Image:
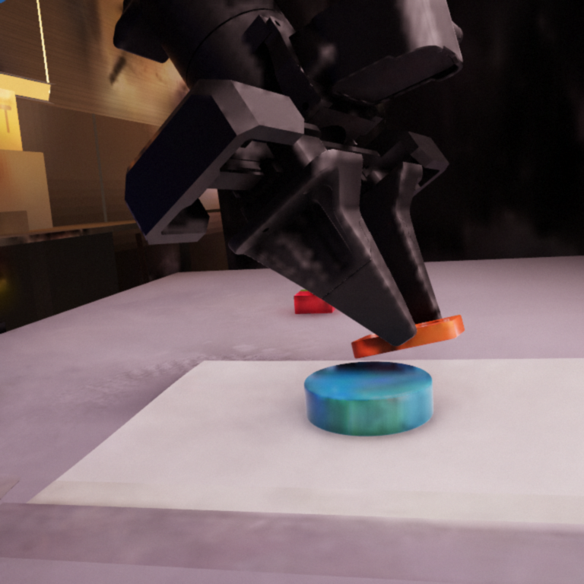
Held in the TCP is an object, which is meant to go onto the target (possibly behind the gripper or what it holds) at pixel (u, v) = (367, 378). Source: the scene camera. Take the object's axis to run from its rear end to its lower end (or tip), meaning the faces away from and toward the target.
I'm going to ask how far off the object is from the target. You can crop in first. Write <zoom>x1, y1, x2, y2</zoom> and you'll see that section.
<zoom>200, 210, 520, 530</zoom>
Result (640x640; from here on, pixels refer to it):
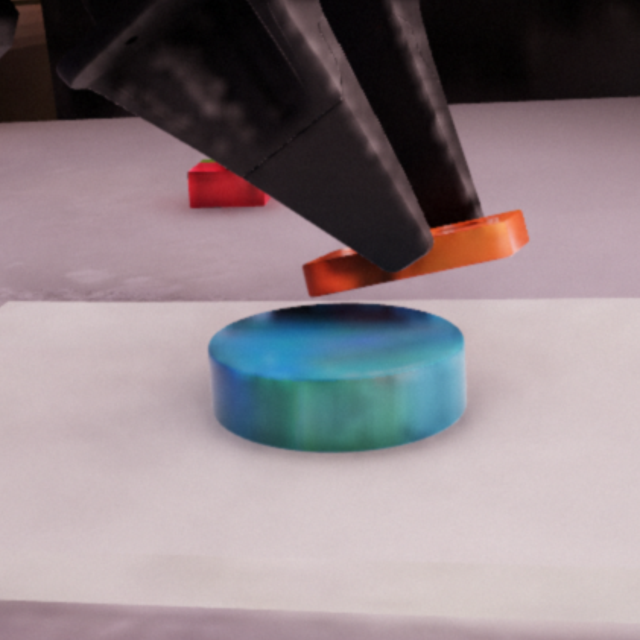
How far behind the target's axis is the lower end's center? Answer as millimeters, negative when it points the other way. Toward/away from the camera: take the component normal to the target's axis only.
15
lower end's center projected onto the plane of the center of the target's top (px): (422,313)
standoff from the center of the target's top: 10 mm
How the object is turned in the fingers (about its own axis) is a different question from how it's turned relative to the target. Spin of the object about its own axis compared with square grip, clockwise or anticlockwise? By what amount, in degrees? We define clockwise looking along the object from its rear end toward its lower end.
anticlockwise, 9°
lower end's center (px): (420,269)
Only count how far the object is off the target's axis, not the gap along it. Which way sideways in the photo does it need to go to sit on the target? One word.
left
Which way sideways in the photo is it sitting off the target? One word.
right
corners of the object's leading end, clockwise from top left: (306,299), (341,280), (531,240), (512,256)
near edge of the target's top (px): (330,380)
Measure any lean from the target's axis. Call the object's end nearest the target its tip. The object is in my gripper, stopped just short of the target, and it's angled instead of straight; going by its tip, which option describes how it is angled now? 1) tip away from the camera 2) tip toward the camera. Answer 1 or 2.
2
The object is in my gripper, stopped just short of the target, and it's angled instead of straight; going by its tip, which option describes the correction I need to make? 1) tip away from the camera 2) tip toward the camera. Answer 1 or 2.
1
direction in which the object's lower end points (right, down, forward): [0.24, 0.97, -0.04]
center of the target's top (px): (334,337)
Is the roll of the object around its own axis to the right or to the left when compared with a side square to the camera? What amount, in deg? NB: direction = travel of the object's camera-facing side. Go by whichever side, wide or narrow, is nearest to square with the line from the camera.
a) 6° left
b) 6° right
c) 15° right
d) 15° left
d
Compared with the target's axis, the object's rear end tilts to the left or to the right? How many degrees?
left, 12°
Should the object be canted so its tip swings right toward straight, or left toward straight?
Left
